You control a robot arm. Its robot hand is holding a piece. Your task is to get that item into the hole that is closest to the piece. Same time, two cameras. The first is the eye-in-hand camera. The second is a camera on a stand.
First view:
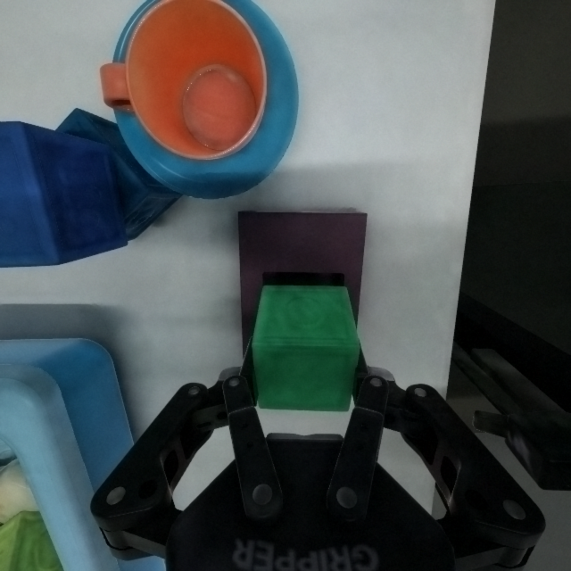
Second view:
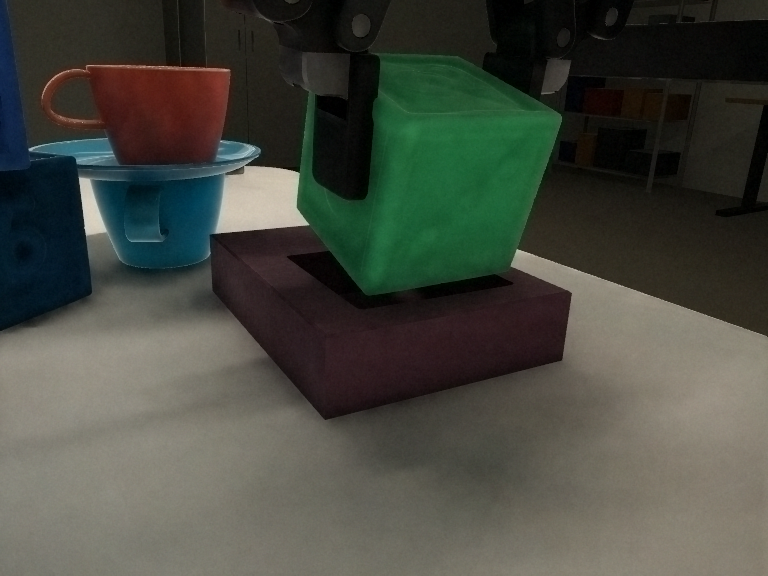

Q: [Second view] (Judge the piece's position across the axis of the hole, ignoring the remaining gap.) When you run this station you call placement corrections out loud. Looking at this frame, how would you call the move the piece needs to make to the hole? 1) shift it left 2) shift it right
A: 1

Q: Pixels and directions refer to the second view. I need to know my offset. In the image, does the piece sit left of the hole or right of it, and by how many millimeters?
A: Right of it, 0.9 mm

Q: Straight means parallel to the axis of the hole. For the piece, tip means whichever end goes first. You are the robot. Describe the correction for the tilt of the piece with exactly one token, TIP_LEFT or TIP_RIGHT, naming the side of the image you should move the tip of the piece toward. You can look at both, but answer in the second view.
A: TIP_RIGHT

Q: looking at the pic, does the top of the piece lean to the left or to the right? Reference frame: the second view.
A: right

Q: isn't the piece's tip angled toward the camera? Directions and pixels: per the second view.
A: no

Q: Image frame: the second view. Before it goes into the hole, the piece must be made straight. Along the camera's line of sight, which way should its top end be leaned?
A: Away from the camera
